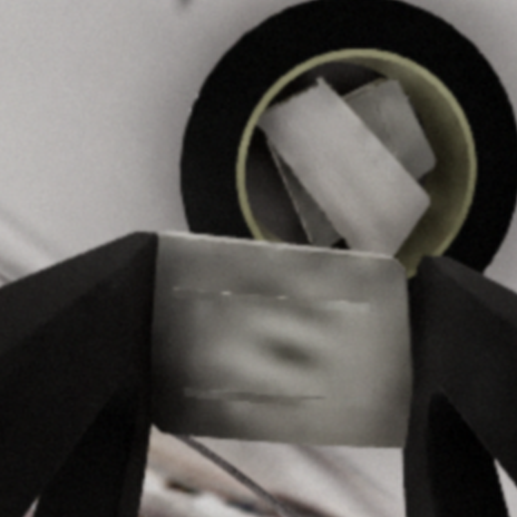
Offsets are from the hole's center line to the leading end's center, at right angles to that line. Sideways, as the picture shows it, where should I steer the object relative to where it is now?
Further right
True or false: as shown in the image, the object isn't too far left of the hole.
False
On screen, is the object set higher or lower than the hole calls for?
lower
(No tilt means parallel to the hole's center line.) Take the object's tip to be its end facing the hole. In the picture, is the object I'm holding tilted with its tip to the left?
No
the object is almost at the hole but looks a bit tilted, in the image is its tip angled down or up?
its tip is angled down.
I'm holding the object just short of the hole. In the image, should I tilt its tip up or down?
Up
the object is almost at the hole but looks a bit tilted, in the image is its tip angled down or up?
its tip is angled down.
